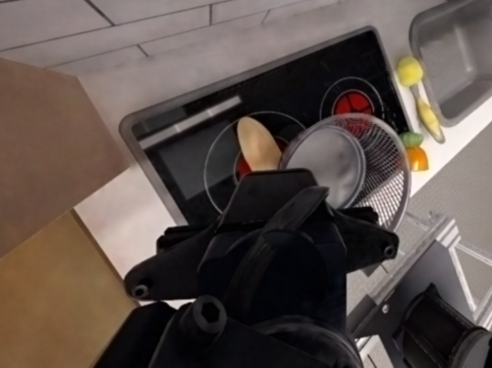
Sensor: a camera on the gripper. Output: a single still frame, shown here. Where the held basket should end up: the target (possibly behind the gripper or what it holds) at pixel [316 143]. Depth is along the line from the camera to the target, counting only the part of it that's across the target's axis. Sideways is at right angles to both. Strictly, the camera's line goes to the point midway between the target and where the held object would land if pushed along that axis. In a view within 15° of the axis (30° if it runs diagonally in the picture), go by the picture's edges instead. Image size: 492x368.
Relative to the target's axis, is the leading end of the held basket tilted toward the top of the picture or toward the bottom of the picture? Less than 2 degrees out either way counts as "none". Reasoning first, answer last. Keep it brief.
Leading end at (322, 170)
50 mm back along its center line: (351, 192)
If it were straight, that would be at (355, 187)
The difference has a component of 5.7 px toward the bottom of the picture
At about 1.49 px/mm, that's 5.7 / 1.49 = 3.8 mm
Its tail end leans asin(3.8 / 50) = 4° that way, so its leading end points toward the top of the picture
Answer: Up
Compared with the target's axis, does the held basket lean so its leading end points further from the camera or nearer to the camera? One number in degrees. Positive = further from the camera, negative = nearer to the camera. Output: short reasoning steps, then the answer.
If it were straight, the held basket would be seen about 31° from end-on
It's seen about 30° from end-on
Its tail end leans 31 - 30 = 1° nearer to the camera, so its leading end points further from the camera
Answer: 1
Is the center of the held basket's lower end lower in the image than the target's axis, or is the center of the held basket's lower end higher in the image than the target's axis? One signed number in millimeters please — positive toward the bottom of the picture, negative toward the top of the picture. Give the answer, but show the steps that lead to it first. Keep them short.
Leading end at (322, 170), target at (316, 143)
Gap along the axis ≈ 38.8 mm
Pushed straight on, it lands at (306, 162)
Its miss has a component of 21.6 px toward the bottom of the picture
Scale that way ≈ 0.96 px/mm
Offset = 21.6 / 0.96 = 22.5 mm
Answer: 22.5
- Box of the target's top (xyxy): [126, 28, 418, 305]
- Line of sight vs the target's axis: 27 degrees
